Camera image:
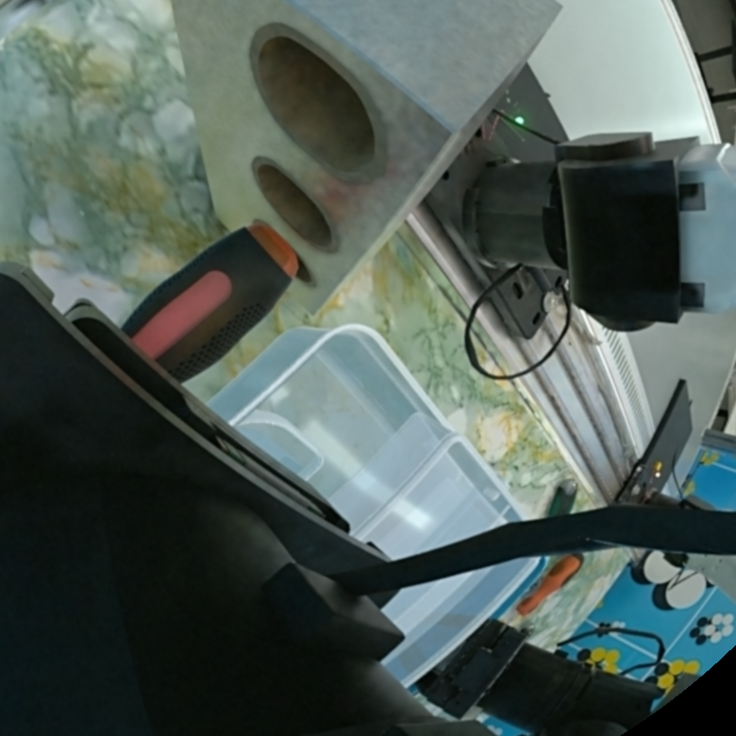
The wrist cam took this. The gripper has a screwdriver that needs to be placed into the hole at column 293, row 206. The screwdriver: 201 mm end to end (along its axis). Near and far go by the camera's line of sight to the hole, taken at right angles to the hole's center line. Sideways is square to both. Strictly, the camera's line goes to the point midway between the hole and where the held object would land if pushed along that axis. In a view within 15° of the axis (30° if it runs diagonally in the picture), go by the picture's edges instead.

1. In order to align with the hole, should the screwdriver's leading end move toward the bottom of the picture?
No
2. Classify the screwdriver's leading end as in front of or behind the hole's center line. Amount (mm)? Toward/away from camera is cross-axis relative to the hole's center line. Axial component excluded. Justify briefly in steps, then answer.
Leading end at (284, 239), hole at (293, 206)
Gap along the axis ≈ 3.5 mm
Pushed straight in, it lands at (292, 232)
Its miss has a component of 17.6 px away from the viewer
Scale that way ≈ 0.96 px/mm
Offset = 17.6 / 0.96 = 18.3 mm
Final answer: 18.3 mm behind
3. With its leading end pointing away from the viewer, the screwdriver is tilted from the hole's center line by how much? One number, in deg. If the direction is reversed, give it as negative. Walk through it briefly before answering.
If it were straight, the screwdriver would be seen about 76° from end-on
It's seen about 88° from end-on
Its rear end leans 88 - 76 = 12° away from the viewer, so its leading end points toward the viewer
Final answer: -12
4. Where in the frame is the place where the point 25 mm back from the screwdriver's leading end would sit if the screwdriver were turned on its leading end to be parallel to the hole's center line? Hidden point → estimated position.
(224, 292)
